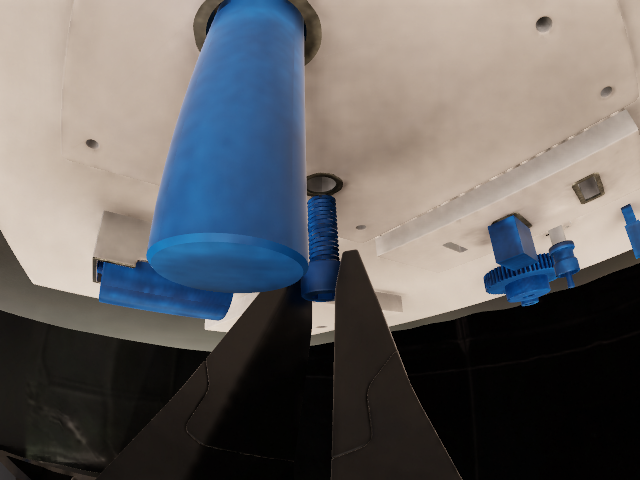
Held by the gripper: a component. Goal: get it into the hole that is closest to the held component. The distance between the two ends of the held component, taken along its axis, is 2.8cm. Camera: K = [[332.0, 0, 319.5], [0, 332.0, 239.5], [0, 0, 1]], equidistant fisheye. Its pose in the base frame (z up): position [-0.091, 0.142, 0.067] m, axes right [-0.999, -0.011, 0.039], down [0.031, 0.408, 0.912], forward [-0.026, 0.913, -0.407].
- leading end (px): [321, 201]
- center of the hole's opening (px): [320, 185]
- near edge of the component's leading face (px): [321, 193]
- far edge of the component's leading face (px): [321, 208]
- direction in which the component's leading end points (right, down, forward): [-0.04, -0.92, 0.39]
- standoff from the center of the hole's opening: 2.3 mm
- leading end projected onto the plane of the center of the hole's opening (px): [321, 194]
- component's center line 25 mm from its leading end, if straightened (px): [325, 285]
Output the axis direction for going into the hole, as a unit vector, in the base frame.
[0.00, 0.00, -1.00]
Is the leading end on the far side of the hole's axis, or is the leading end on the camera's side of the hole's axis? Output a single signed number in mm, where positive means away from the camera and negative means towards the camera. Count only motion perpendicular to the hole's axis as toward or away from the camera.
4.6
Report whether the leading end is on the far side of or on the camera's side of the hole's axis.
far side
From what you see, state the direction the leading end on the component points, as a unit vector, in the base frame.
[0.00, -0.01, -1.00]
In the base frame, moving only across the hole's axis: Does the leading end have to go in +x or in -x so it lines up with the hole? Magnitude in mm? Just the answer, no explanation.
+x, 0.3 mm
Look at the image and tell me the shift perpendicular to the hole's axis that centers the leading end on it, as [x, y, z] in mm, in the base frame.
[0.3, -4.6, 0.0]
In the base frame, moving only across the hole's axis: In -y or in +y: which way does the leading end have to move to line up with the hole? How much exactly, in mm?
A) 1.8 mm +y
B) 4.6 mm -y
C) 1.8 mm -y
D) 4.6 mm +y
B
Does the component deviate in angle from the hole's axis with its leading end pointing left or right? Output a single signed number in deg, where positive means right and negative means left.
0
